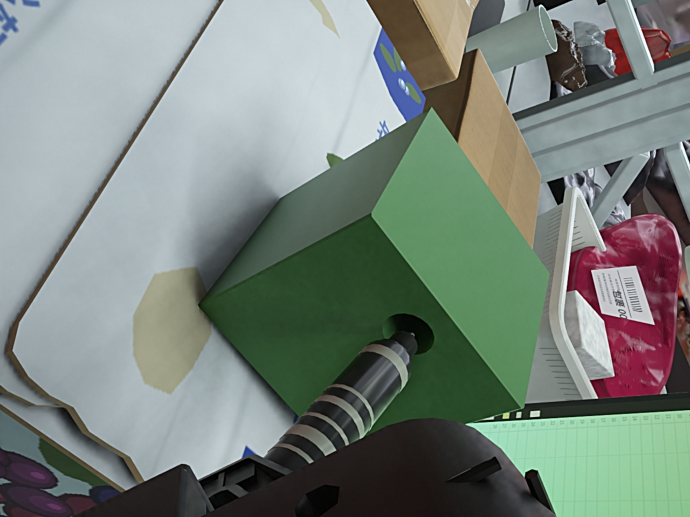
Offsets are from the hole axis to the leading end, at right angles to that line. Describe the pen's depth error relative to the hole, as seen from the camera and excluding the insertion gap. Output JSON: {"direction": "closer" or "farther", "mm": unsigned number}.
{"direction": "closer", "mm": 2.5}

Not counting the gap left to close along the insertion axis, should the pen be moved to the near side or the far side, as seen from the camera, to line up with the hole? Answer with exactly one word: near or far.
far

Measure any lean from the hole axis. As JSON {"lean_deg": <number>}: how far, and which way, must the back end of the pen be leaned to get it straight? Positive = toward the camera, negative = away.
{"lean_deg": -2.3}

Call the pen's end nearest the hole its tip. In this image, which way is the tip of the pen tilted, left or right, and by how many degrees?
Right, 12.7 degrees

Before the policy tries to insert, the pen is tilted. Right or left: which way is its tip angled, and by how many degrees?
Right, 12.7 degrees

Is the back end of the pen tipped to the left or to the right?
left

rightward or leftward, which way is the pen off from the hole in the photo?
rightward

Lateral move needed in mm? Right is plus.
-0.9 mm
